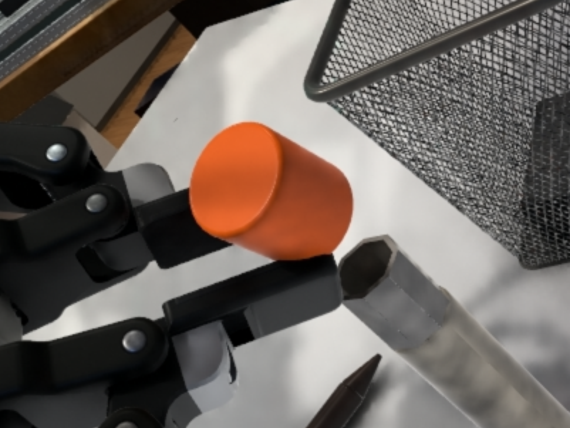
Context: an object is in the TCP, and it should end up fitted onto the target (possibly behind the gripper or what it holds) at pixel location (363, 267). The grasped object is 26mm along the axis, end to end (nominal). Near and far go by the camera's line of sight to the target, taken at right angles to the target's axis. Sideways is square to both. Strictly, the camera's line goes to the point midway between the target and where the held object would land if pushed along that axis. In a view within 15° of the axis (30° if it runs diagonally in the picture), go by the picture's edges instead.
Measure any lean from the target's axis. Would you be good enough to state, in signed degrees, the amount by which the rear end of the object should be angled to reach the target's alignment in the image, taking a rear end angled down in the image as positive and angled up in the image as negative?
-11°
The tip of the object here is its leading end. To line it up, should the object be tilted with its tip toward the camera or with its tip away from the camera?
Tilt it 23° with its tip toward the camera.
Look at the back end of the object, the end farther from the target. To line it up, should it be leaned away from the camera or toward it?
Away
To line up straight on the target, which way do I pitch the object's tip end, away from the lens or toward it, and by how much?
Toward the lens, 23°
